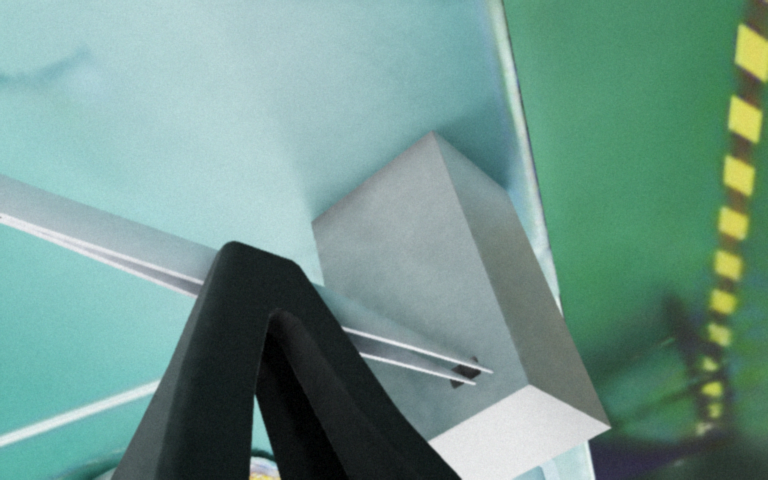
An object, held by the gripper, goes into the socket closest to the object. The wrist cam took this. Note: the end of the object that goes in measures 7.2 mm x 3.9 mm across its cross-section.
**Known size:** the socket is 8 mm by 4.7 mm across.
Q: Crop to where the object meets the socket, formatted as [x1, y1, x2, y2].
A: [310, 240, 550, 480]
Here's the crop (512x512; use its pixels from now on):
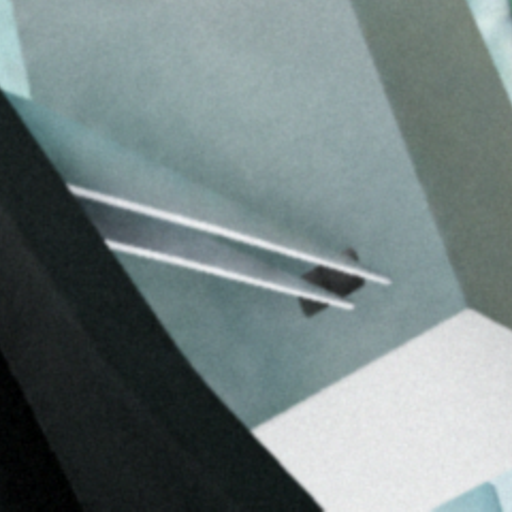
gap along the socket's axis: 0.003 m
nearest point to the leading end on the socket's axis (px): [313, 274]
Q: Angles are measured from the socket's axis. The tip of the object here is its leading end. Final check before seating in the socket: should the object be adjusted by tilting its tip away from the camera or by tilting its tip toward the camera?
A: It should be adjusted by tilting its tip 9° away from the camera.
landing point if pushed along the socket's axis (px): [386, 301]
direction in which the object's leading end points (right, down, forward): [0.74, 0.35, 0.57]
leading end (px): [370, 293]
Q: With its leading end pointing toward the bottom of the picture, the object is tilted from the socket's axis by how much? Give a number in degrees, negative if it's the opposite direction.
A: -4
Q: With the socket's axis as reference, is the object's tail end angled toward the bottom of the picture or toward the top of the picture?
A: down
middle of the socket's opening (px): [329, 282]
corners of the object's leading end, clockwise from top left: [347, 303], [391, 275], [393, 282], [349, 311]
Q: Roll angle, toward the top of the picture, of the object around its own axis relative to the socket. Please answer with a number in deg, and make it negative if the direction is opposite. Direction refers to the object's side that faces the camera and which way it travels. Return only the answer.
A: -3
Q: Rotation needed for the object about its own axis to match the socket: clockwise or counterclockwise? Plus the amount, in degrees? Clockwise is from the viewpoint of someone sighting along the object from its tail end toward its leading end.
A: counterclockwise, 3 deg
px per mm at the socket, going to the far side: 7.8
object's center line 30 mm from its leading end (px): [143, 207]
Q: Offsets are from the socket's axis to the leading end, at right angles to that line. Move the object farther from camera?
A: Yes
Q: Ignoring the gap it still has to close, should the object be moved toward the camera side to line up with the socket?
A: No
